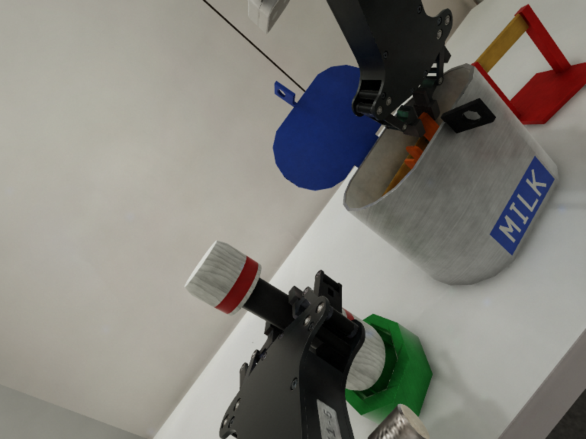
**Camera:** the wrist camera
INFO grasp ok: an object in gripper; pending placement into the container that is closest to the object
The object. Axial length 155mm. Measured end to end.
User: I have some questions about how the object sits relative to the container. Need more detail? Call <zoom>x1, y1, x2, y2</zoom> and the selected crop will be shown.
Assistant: <zoom>170, 129, 480, 439</zoom>
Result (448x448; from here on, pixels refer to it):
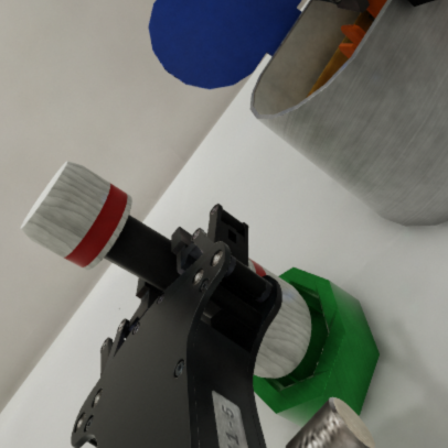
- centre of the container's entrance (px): [285, 331]

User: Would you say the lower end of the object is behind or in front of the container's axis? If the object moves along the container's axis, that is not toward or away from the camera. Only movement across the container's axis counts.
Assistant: in front

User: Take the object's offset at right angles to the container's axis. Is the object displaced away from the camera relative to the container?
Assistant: No
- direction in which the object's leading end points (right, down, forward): [0.78, 0.57, 0.27]
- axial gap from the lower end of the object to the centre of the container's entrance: 0.96 cm

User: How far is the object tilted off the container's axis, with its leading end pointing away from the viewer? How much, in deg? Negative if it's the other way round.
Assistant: +1.0

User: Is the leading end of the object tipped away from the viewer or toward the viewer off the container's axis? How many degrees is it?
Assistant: away, 1.0°

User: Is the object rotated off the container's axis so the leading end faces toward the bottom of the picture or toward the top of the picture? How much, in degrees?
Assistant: up, 0.4°

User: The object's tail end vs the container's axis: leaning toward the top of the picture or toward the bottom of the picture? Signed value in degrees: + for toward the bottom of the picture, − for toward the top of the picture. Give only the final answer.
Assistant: +0.4
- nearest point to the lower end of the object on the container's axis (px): [274, 324]
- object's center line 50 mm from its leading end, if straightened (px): [212, 291]
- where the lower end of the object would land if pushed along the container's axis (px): [289, 337]
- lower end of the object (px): [277, 330]
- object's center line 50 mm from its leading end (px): [213, 292]
